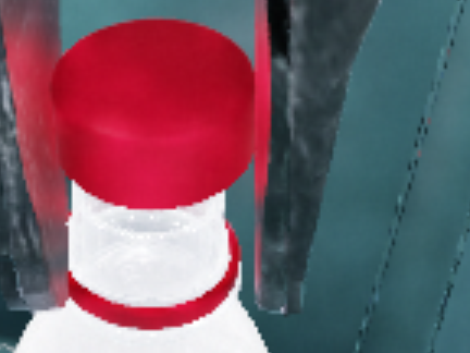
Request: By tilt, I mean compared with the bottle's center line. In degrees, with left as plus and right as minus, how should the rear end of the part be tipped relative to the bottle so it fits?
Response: -4°

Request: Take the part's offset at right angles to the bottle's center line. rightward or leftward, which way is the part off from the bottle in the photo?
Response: rightward

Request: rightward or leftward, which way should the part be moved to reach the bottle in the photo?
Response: leftward

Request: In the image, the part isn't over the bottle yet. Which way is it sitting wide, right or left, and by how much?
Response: Right, 0.9 mm

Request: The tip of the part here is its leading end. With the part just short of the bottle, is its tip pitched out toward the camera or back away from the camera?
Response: Back away from the camera

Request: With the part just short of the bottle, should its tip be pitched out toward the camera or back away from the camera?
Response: Out toward the camera

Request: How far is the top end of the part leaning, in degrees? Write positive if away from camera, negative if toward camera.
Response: -6°

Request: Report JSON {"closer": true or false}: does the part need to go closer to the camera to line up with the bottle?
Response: {"closer": true}

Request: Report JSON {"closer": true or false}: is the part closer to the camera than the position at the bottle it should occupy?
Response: {"closer": false}
